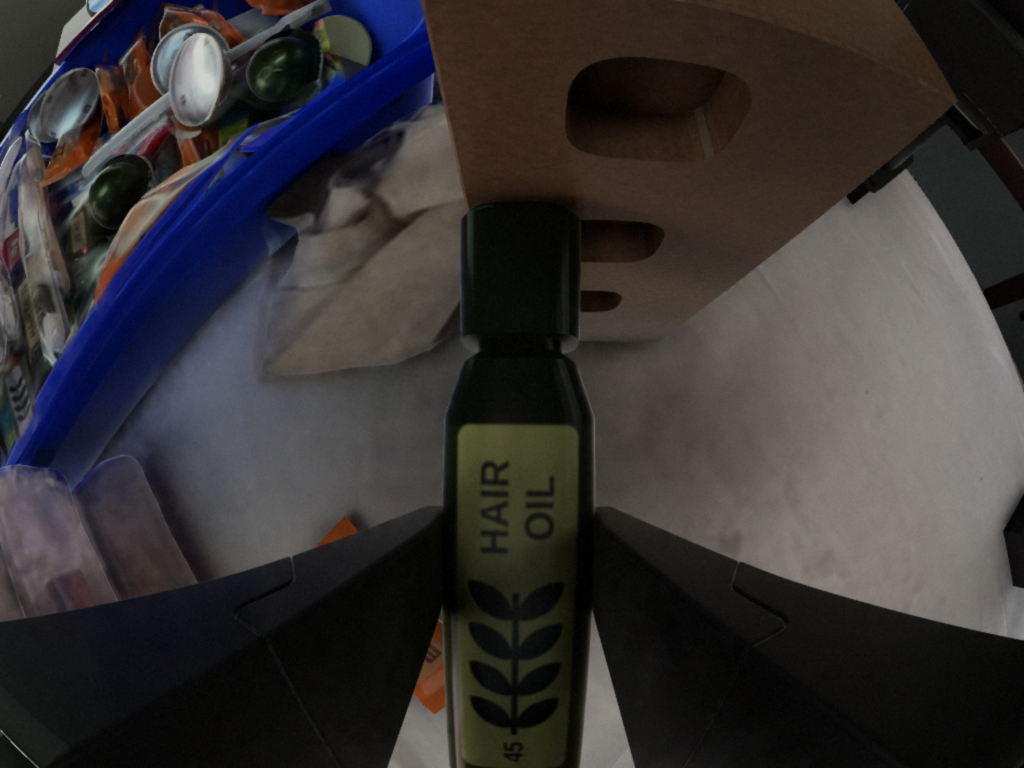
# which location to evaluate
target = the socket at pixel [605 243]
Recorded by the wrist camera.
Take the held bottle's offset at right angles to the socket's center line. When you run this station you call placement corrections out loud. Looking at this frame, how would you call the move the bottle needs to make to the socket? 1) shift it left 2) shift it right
2
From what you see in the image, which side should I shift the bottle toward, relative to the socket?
The right
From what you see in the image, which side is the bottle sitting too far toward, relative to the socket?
The left
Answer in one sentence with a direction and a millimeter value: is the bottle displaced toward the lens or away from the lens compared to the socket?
It is displaced 13.7 mm toward the lens.
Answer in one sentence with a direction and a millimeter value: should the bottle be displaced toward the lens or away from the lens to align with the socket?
It should be displaced 13.7 mm away from the lens.
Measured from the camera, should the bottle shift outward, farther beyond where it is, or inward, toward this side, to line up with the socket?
Outward
